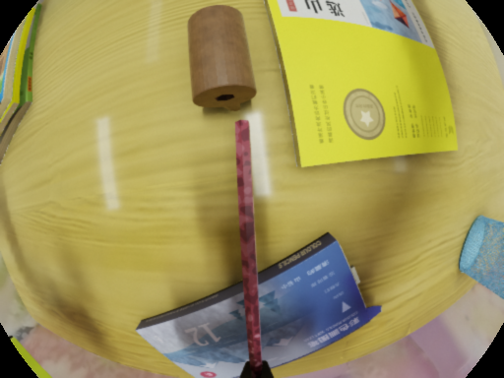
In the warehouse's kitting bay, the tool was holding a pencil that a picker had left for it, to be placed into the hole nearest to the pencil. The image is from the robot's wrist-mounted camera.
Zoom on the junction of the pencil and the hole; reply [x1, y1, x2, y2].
[170, 70, 290, 190]
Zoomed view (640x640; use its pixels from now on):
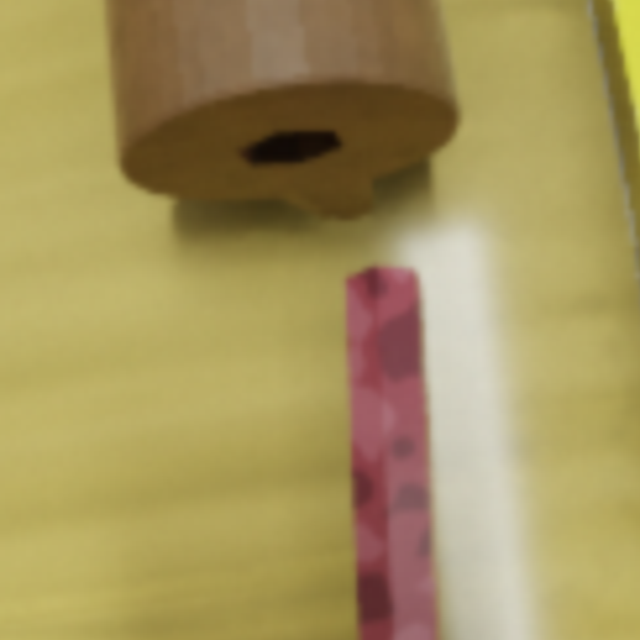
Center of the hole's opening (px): [290, 148]
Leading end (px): [384, 282]
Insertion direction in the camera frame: [-0.14, -0.98, -0.14]
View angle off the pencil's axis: 65 degrees
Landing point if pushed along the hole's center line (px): [362, 137]
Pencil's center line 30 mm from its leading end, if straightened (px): [433, 617]
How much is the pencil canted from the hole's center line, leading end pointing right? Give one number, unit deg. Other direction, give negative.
6
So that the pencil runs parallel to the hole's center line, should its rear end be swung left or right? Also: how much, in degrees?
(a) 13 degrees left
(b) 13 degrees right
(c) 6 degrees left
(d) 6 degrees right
d
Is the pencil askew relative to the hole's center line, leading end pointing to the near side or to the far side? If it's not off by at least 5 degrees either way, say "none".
Far side
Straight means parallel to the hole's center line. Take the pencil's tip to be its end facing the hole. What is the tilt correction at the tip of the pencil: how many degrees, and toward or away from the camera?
13° toward the camera
